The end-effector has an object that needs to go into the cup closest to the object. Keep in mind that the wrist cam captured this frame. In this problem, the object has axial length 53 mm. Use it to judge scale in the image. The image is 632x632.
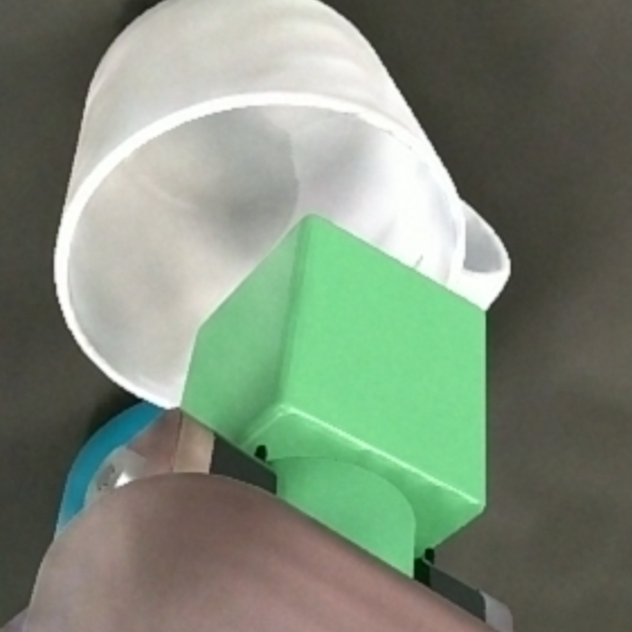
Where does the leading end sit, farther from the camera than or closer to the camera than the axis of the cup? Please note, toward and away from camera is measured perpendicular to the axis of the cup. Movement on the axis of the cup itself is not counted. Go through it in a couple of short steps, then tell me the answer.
Leading end at [339, 319], cup at [265, 269]
Gap along the axis ≈ 13.6 mm
Pushed straight in, it lands at [326, 263]
Its miss has a component of 6.4 px farther from the camera
Scale that way ≈ 5.12 px/mm
Offset = 6.4 / 5.12 = 1.2 mm
Answer: Farther
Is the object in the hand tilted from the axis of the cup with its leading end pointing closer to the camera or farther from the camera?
Closer
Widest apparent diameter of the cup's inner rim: 388 px
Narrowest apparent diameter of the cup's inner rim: 304 px
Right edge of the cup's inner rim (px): [453, 230]
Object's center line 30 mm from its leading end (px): [319, 486]
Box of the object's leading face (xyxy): [193, 204, 491, 417]
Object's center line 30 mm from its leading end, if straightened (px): [374, 466]
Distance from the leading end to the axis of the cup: 9.4 mm
